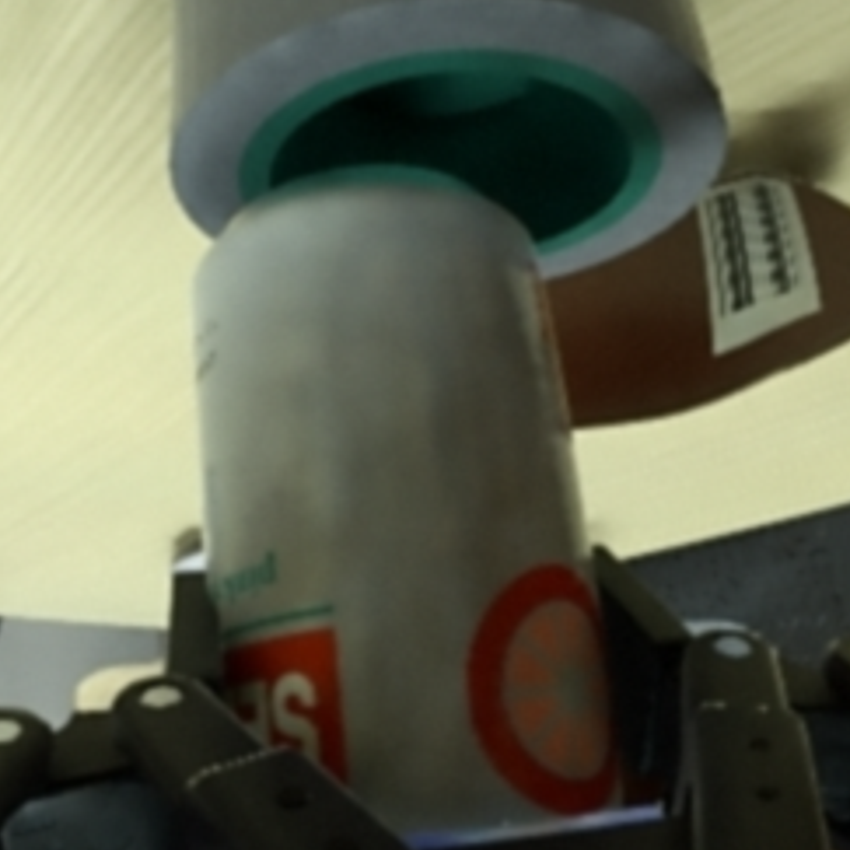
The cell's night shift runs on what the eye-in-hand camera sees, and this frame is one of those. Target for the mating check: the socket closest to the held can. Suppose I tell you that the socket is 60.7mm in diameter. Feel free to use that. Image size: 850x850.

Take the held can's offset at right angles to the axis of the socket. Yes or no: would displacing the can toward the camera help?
Yes
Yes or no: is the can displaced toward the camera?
No
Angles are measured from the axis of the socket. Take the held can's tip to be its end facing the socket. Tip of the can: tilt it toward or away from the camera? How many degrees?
Toward, 2°
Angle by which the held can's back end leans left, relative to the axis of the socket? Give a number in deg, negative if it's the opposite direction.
-4
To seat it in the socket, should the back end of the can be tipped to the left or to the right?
left
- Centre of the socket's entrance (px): (452, 179)
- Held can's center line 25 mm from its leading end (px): (375, 376)
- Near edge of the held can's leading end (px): (343, 163)
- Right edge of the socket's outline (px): (630, 170)
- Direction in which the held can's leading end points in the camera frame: [-0.06, -0.95, 0.30]
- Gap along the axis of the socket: 8 mm
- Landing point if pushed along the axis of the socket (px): (354, 199)
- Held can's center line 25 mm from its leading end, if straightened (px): (365, 378)
